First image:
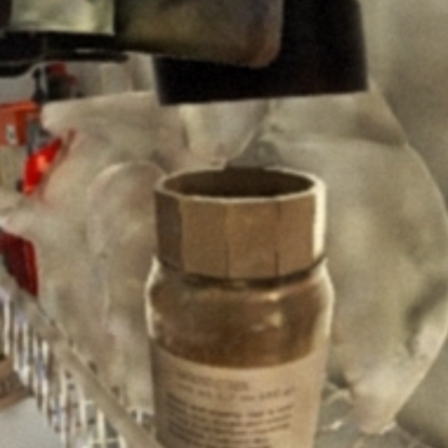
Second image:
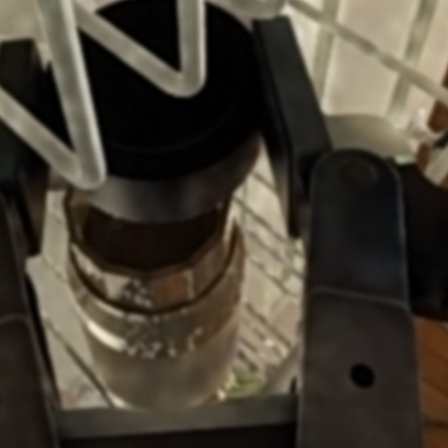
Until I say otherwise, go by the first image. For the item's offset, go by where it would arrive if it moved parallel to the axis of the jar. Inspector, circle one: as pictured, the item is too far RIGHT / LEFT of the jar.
Right
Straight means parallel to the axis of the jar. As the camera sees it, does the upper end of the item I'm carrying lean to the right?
No
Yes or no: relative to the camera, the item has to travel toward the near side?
No
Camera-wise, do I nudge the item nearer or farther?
farther
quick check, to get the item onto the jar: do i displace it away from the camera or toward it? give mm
away from the camera, 4.9 mm
